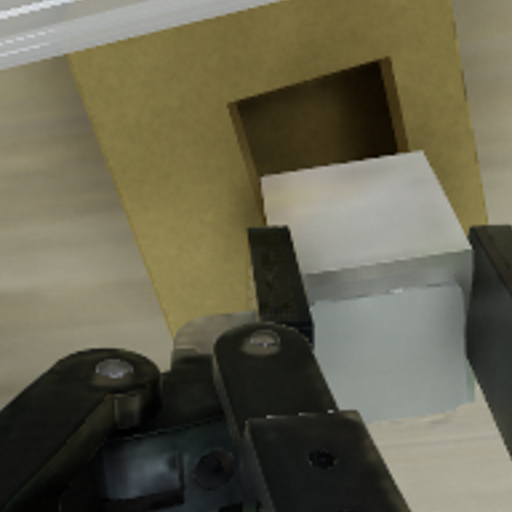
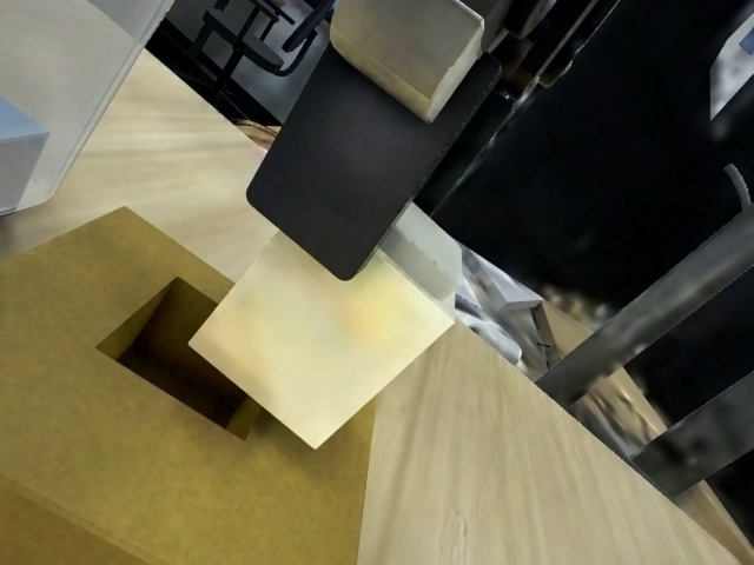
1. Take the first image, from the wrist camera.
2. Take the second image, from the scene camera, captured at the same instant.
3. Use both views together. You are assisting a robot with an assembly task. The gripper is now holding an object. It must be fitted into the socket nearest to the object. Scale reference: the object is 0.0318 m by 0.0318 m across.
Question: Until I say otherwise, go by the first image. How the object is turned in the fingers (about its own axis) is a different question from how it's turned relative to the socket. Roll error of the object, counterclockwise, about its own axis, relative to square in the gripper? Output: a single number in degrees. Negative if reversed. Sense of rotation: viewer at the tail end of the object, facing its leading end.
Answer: 8
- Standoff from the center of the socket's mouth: 8.8 mm

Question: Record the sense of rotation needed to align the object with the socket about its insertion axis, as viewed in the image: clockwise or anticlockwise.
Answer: anticlockwise

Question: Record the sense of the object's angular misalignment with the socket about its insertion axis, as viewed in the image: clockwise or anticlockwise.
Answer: clockwise
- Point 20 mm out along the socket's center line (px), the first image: [337, 197]

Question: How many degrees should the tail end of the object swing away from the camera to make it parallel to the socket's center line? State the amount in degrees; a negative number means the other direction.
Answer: -2
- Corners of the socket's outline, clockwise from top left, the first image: [226, 103], [390, 56], [420, 204], [269, 245]
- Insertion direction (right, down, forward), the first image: [0.00, -0.51, 0.86]
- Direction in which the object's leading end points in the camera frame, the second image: [-0.65, 0.68, 0.35]
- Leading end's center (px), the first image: [348, 234]
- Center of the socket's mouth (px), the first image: [326, 155]
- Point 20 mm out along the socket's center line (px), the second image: [254, 287]
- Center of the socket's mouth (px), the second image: [207, 349]
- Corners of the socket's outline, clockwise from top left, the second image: [94, 347], [177, 276], [286, 350], [244, 441]
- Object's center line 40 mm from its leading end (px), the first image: [382, 349]
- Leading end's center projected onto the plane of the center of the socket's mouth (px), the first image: [342, 214]
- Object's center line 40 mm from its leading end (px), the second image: [401, 230]
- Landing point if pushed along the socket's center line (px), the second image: [260, 383]

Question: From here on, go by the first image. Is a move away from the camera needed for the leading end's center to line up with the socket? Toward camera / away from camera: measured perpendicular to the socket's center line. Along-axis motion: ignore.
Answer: No

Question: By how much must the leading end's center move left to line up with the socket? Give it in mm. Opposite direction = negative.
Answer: 0.0
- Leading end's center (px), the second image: [281, 358]

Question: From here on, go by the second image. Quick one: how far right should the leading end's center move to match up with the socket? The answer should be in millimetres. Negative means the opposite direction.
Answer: -13.9
